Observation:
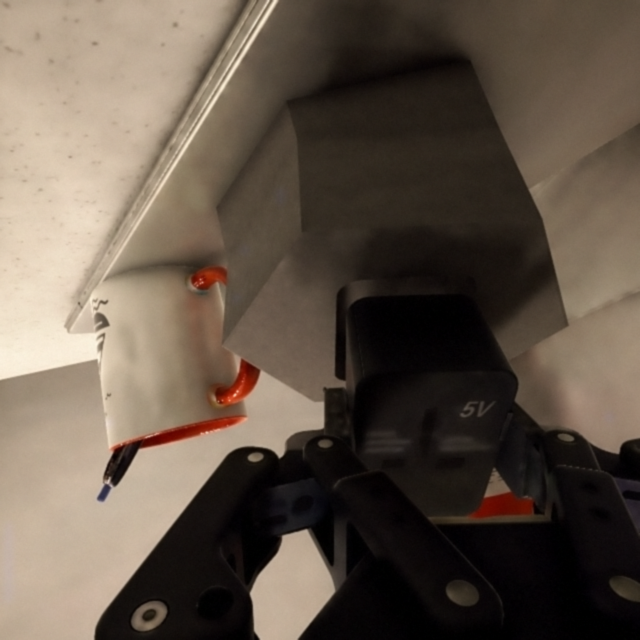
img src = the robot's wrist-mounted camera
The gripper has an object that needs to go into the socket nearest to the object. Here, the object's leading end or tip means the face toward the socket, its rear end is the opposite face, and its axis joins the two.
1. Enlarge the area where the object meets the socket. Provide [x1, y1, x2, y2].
[260, 220, 590, 550]
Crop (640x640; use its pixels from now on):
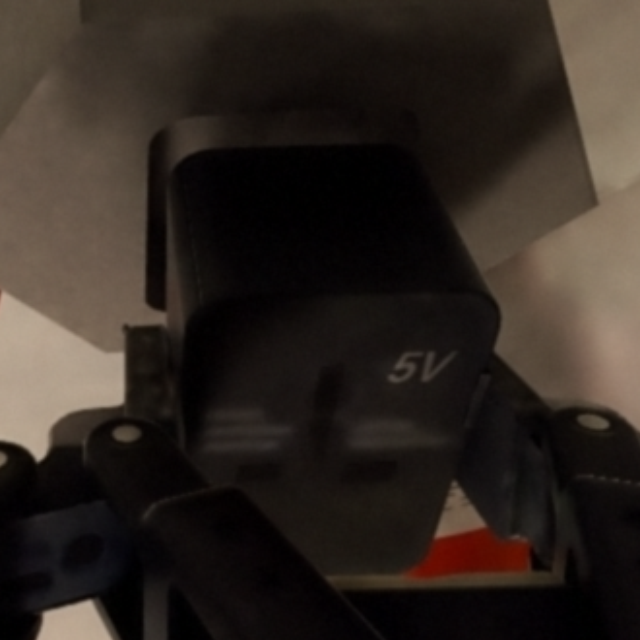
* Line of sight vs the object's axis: 44°

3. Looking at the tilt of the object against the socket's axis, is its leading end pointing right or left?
Left

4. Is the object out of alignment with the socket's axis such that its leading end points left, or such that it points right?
Left

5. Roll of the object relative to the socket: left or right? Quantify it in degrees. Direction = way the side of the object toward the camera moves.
0°
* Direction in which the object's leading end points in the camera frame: [-0.01, -0.58, 0.81]

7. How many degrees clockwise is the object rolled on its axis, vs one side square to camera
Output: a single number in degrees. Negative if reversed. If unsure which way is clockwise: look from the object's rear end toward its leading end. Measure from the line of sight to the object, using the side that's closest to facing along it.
15
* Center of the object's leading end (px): (281, 298)
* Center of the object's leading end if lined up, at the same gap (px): (278, 300)
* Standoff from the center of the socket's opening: 17.7 mm
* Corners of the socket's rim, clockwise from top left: (148, 119), (435, 103), (346, 302), (144, 314)
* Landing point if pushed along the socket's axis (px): (267, 226)
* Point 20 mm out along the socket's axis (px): (279, 310)

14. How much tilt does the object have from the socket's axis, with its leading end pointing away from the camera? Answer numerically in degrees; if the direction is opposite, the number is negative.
21
